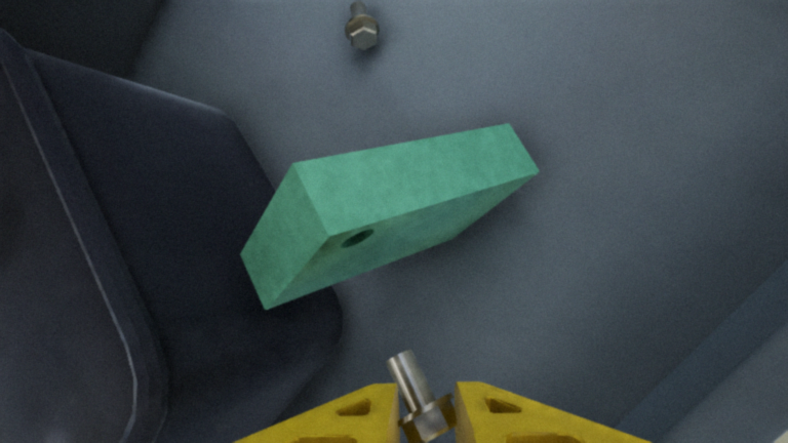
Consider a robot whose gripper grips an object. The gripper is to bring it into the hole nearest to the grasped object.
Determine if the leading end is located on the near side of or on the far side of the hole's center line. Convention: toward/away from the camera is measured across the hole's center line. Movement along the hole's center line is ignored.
Far side
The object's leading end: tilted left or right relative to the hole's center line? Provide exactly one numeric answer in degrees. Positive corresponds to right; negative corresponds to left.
1
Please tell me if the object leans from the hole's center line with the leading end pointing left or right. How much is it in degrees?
Right, 1°
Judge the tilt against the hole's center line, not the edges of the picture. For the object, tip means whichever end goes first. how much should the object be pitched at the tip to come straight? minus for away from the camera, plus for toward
+8°
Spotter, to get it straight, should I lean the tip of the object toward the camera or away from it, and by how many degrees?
Toward the camera, 8°
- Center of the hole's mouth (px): (357, 238)
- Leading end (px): (398, 356)
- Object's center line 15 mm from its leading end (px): (432, 427)
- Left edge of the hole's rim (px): (340, 247)
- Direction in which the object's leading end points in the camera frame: [-0.44, -0.82, 0.36]
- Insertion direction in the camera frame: [-0.46, -0.86, 0.23]
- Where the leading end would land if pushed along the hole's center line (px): (344, 248)
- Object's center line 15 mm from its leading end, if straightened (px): (433, 425)
